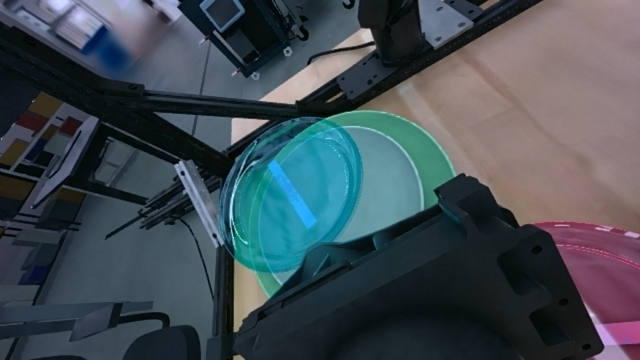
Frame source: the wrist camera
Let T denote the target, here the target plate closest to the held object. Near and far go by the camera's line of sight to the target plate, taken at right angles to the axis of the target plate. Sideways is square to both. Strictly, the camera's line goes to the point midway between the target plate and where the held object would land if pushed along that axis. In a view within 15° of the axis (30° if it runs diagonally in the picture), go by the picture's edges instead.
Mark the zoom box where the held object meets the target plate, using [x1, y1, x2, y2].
[220, 60, 520, 360]
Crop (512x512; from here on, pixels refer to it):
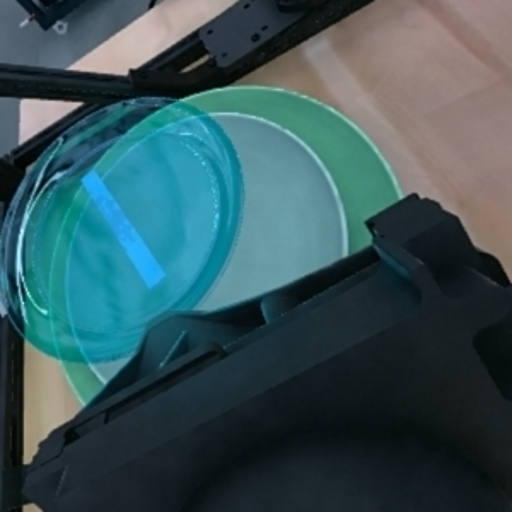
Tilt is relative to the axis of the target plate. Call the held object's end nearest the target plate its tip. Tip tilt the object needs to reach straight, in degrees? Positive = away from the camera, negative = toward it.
-3.4°
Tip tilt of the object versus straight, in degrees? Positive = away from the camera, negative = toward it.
+3.4°
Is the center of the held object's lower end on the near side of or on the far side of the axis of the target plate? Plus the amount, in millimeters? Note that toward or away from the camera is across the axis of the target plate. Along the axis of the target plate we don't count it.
17.0 mm to the far side
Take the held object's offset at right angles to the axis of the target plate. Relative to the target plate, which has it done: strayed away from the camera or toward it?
away
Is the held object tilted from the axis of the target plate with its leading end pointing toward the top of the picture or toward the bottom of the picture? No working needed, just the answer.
Down
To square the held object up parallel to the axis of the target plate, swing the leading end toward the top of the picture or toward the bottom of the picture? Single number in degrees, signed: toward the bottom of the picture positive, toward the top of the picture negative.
-3.1
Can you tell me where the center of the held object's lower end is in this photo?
(119, 220)
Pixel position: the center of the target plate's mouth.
(179, 243)
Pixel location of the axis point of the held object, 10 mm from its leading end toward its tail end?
(109, 214)
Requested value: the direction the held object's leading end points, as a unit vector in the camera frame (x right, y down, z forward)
[0.41, 0.41, 0.81]
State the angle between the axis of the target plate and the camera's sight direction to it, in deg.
33.5
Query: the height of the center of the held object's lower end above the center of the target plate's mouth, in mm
42.2
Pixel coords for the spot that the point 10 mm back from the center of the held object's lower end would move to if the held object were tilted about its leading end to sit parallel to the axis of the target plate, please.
(108, 214)
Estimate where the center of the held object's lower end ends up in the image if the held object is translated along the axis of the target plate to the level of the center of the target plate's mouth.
(155, 242)
